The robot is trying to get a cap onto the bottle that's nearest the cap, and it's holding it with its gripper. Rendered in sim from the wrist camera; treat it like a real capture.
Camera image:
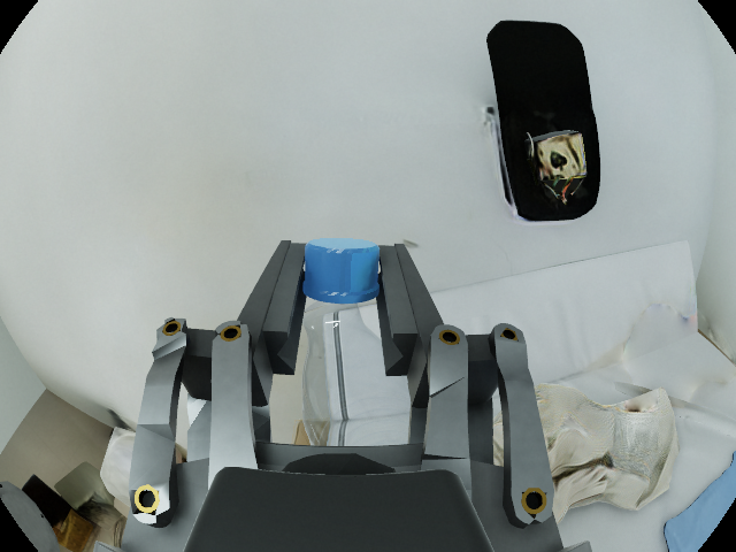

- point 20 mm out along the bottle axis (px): (316, 271)
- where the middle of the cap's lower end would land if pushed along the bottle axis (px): (345, 306)

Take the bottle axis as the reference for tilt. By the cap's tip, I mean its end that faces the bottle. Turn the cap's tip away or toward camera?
away

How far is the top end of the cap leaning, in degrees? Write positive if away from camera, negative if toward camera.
+8°
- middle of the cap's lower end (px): (341, 290)
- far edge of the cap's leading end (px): (335, 279)
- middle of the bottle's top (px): (329, 311)
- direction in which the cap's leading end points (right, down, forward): [-0.05, 0.96, 0.26]

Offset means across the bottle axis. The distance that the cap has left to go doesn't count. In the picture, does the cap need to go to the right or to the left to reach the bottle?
It needs to go to the left.
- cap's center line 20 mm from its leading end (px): (342, 244)

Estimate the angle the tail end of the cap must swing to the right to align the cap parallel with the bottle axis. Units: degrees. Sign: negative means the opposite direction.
-17

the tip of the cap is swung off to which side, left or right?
left
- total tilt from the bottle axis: 19 degrees
